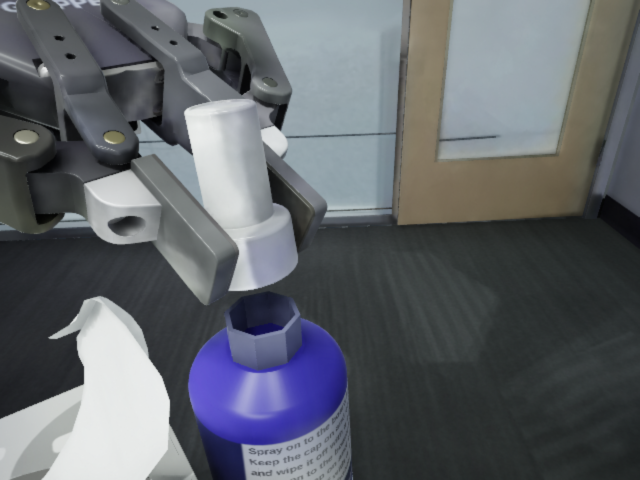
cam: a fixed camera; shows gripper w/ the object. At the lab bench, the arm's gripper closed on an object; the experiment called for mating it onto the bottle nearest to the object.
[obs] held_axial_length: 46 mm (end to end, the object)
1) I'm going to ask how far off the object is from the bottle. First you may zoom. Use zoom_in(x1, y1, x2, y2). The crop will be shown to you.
zoom_in(50, 60, 390, 400)
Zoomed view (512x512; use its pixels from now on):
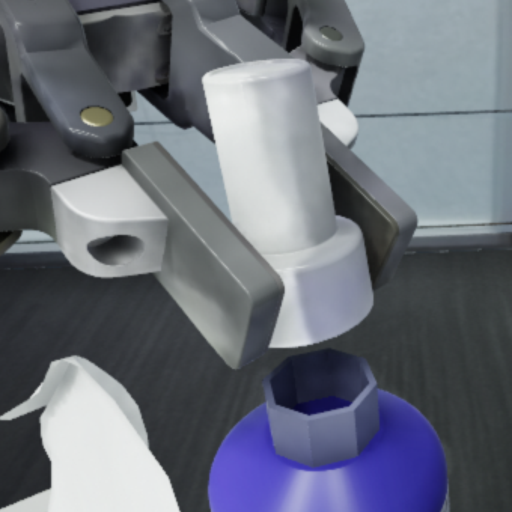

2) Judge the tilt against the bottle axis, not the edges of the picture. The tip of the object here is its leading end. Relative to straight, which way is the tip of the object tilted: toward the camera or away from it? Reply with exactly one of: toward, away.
toward

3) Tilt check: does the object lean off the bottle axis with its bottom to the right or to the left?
right

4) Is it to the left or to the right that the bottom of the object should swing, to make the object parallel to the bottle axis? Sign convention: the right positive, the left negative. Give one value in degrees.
-3

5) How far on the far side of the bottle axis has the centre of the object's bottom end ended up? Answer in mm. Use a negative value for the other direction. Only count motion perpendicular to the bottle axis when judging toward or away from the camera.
5.2

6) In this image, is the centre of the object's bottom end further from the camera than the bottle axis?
yes
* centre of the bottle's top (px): (319, 381)
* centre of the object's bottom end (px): (301, 309)
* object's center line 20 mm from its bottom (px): (283, 214)
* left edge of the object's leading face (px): (227, 322)
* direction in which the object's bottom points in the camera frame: [0.10, 0.90, 0.43]
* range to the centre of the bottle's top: 14.1 cm
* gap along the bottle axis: 14.1 mm
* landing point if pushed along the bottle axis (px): (308, 367)
